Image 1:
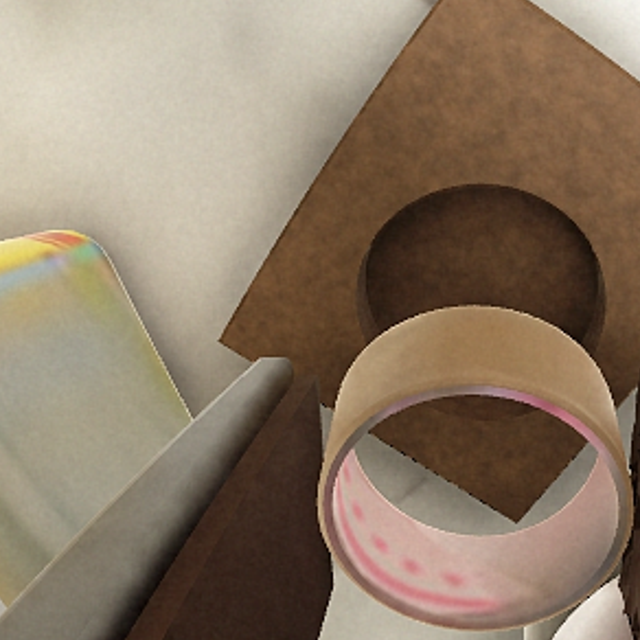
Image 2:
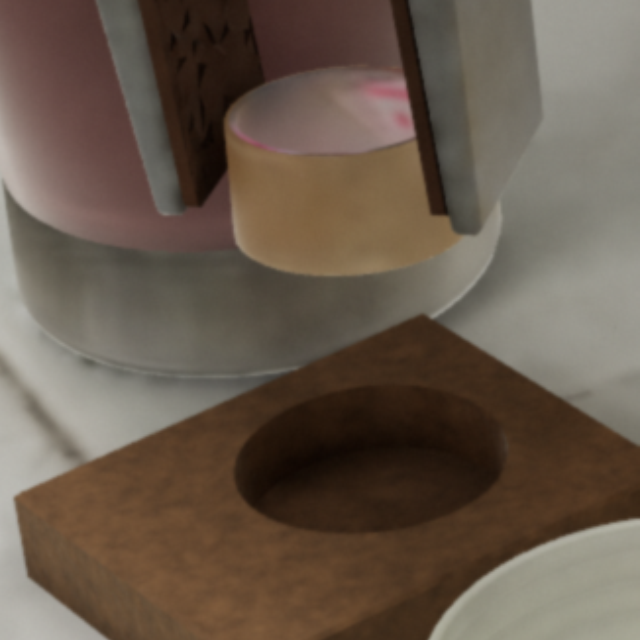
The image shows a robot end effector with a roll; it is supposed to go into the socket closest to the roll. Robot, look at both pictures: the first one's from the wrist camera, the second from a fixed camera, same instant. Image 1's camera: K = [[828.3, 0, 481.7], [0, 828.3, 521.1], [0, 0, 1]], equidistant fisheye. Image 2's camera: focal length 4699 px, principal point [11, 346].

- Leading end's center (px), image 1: [474, 436]
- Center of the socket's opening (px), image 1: [480, 308]
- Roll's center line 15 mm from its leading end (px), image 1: [473, 515]
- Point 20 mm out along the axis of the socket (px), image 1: [478, 357]
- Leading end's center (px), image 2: [357, 223]
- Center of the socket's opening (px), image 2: [373, 457]
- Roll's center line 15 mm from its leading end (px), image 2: [345, 118]
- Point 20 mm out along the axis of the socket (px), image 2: [355, 328]
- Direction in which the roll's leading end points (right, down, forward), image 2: [0.13, 0.89, 0.43]
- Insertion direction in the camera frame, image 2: [0.15, 0.86, 0.49]
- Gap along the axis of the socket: 33.4 mm
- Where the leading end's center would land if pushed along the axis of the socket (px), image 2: [385, 440]
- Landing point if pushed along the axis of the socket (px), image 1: [478, 335]
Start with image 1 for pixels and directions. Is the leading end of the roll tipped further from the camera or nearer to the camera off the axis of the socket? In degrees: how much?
Nearer, 4.0°
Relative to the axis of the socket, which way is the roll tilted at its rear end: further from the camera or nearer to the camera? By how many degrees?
Further, 4.0°
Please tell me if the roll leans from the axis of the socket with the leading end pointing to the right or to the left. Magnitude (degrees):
Left, 0.6°
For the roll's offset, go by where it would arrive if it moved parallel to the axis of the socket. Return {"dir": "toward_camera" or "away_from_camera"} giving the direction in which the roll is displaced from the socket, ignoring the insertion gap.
{"dir": "away_from_camera"}
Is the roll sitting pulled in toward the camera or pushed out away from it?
Pushed out away from the camera, 4.3 mm.
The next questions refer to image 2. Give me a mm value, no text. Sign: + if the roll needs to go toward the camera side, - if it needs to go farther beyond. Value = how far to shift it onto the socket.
3.9
